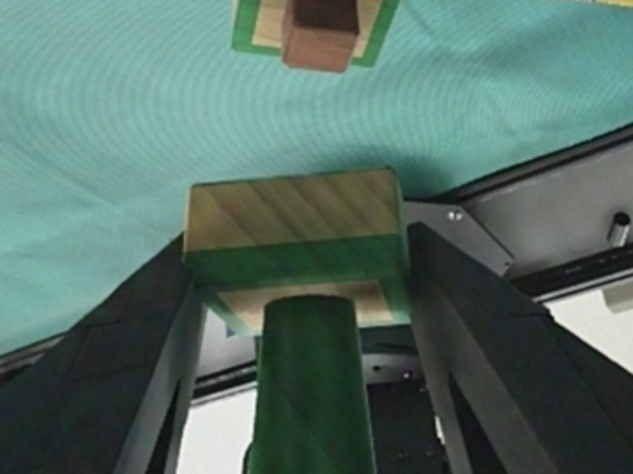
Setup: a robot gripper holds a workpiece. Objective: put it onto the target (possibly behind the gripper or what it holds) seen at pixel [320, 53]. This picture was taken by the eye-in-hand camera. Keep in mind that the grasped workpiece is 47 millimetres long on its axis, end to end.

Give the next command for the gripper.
Swing the workpiece's tail end 11° nearer to the camera, pivoting on its leading end. Roll it 21° clockwise, as seen from its tail end. Move the workpiece 3 mm to the right. Then slide it straight on.

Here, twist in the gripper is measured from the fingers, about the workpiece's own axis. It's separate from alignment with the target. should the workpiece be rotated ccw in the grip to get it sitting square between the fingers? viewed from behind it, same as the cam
no

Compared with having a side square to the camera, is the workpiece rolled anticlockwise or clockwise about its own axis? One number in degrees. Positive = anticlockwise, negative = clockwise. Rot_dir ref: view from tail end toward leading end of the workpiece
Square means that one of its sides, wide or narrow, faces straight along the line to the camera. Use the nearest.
10

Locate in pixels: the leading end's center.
(308, 209)

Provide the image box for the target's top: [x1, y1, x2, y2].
[282, 26, 360, 78]

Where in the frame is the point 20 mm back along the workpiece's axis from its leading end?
(310, 335)

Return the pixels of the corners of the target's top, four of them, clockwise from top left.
(293, 26), (360, 34), (345, 78), (282, 71)

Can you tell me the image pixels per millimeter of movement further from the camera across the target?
3.5

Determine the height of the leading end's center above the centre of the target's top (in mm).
34 mm

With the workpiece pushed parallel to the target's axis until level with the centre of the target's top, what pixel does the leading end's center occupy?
(304, 54)

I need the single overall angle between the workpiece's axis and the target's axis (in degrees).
11°
